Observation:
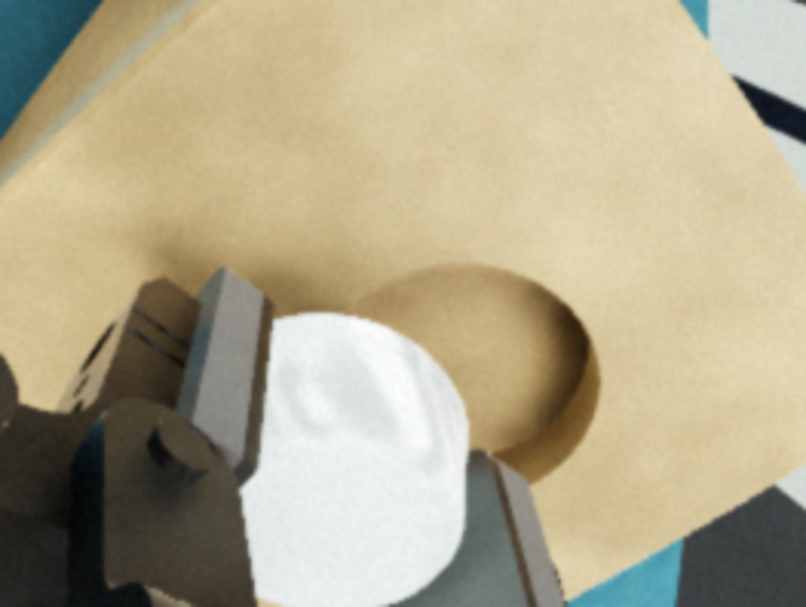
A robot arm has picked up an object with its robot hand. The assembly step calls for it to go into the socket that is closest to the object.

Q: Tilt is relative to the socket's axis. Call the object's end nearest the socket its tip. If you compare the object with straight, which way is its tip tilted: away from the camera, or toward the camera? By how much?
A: Toward the camera, 3 degrees

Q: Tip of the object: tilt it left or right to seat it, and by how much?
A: Left by 4°

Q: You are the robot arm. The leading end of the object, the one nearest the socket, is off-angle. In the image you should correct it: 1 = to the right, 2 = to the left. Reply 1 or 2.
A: 2

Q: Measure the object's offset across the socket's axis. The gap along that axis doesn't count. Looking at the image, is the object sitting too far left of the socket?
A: Yes

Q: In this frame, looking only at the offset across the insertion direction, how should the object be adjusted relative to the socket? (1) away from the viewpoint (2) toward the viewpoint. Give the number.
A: 1

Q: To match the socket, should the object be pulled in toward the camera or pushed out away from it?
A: Pushed out
